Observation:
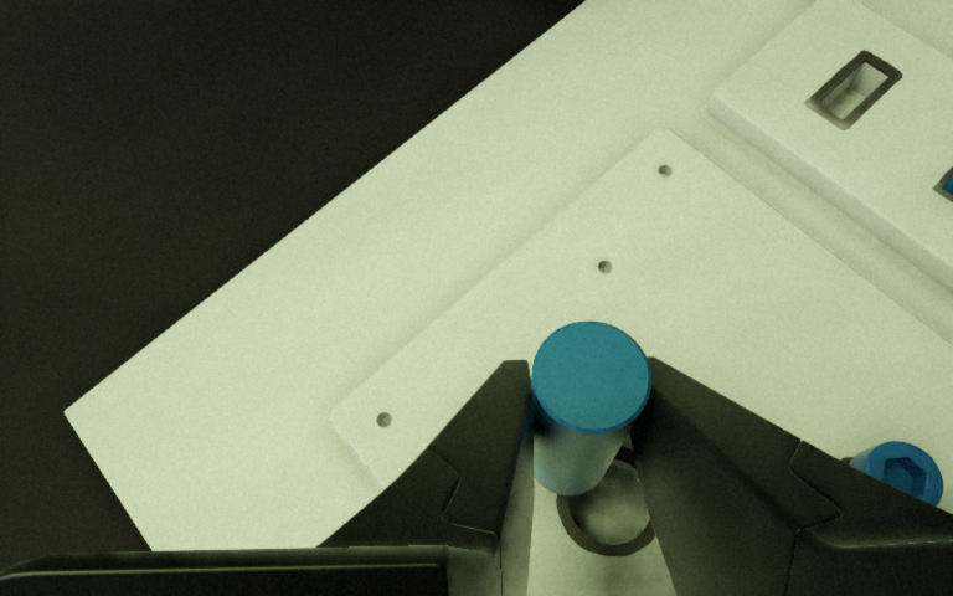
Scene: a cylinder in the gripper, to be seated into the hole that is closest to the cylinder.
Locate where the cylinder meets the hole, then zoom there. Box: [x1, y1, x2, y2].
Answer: [440, 330, 690, 580]
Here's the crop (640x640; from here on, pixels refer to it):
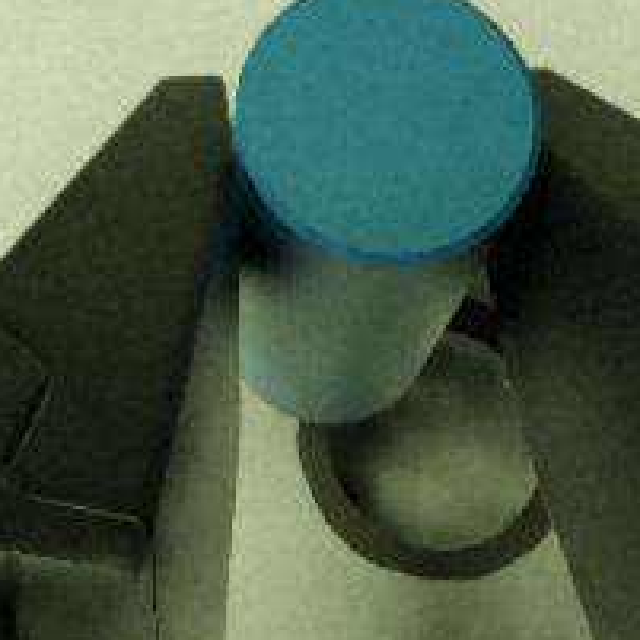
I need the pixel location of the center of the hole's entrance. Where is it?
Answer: [435, 435]
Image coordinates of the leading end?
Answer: [324, 319]
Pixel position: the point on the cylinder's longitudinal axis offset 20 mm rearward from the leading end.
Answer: [344, 254]
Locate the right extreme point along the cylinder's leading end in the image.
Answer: [428, 319]
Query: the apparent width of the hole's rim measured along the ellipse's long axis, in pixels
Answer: 229
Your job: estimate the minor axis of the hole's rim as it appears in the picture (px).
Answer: 212
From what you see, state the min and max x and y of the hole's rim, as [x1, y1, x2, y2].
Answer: [328, 327, 543, 548]
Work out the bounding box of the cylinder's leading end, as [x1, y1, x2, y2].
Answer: [221, 219, 428, 425]
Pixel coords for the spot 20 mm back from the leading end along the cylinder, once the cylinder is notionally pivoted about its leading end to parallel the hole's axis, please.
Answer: [336, 271]
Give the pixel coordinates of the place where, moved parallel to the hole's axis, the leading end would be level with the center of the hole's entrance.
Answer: [320, 333]
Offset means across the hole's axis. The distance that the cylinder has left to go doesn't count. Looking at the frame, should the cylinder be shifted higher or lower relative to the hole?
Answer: Lower
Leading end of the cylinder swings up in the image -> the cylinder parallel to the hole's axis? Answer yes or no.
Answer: yes
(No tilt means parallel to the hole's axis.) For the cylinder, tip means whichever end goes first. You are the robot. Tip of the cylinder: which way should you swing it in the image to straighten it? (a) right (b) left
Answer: a
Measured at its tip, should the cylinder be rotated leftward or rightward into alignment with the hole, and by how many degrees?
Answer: Rightward, 1.7°
